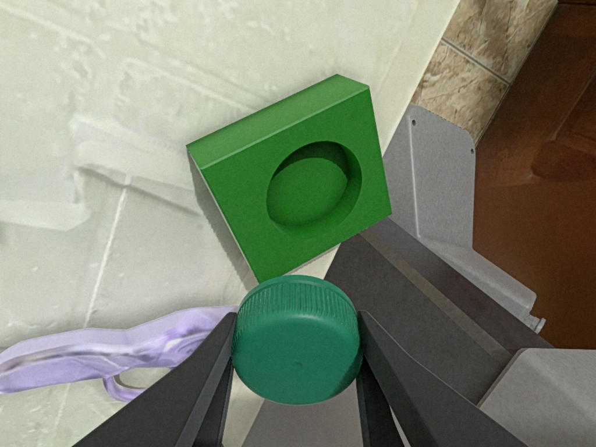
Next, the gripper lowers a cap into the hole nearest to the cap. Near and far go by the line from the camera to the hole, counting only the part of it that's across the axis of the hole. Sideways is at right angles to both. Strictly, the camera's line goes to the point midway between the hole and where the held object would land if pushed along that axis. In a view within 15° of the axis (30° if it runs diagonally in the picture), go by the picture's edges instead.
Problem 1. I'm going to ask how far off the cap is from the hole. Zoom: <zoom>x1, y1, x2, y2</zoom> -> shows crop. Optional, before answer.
<zoom>70, 70, 430, 430</zoom>
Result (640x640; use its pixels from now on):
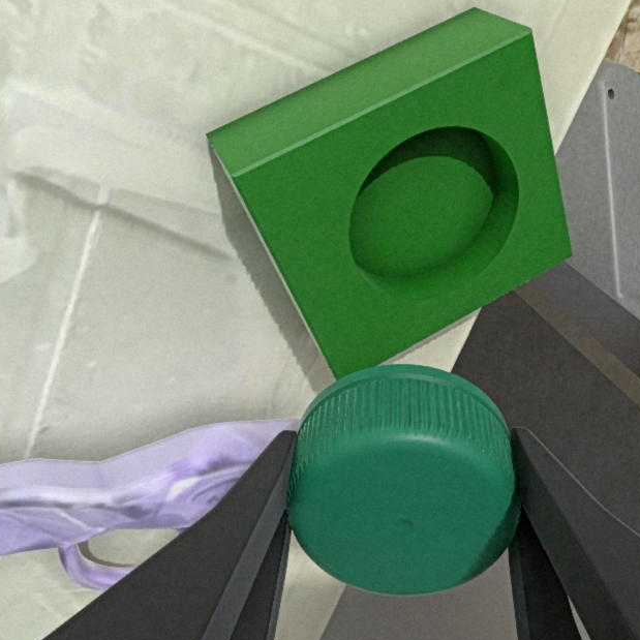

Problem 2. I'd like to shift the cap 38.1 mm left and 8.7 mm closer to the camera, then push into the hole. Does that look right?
Not yet. That move goes the wrong way. Swing the cap's back end 19 deg right and 16 deg farther from the camera, pivoting on its leading end. Move the cap 38.1 mm right and 8.7 mm closer to the camera. Then guide it straight in.
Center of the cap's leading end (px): (402, 451)
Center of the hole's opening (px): (437, 218)
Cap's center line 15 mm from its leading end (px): (402, 509)
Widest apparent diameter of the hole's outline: 190 px
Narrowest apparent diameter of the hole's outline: 150 px
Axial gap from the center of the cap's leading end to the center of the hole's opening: 41.4 mm
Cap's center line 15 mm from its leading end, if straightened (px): (436, 505)
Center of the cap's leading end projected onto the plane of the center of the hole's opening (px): (334, 338)
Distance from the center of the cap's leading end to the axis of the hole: 39.1 mm
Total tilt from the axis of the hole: 25 deg
